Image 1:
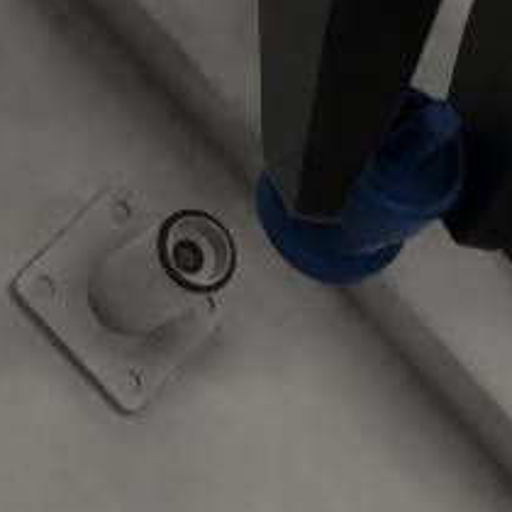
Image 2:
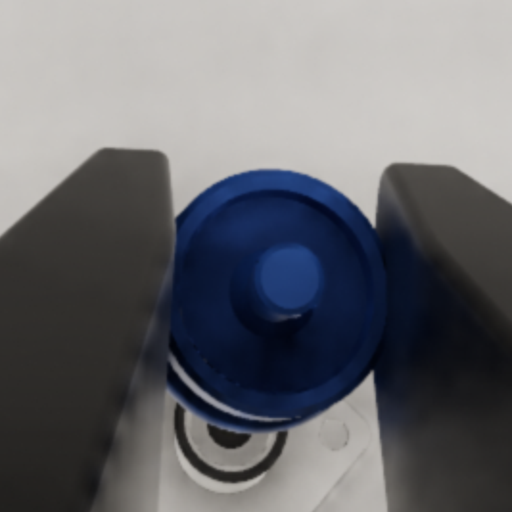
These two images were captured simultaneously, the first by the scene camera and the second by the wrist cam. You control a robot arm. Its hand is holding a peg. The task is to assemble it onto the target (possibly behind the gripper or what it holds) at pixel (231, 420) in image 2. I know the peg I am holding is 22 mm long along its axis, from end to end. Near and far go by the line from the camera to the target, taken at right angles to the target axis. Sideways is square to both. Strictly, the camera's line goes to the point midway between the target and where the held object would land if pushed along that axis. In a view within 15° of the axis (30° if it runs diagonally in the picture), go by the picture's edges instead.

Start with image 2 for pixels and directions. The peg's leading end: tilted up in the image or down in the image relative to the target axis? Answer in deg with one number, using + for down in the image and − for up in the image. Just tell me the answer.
-4
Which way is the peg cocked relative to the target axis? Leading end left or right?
Left
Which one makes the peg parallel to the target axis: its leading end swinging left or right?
Right
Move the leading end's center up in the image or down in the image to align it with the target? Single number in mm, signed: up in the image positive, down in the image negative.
-4.3
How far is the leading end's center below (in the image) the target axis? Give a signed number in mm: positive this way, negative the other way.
-4.3
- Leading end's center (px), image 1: [325, 212]
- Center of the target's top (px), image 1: [199, 249]
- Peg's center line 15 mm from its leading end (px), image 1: [404, 148]
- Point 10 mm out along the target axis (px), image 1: [249, 218]
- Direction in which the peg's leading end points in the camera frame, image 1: [-0.51, 0.35, 0.79]
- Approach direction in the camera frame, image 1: [-0.56, 0.28, 0.78]
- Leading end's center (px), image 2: [251, 310]
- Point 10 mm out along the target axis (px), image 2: [235, 407]
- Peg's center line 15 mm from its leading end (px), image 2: [276, 289]
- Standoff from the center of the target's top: 24.9 mm
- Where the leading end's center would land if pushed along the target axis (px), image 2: [237, 359]
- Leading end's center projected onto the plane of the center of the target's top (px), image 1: [194, 292]
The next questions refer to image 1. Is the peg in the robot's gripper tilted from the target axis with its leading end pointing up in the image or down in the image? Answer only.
Down
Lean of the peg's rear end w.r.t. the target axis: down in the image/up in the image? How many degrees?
5 degrees up
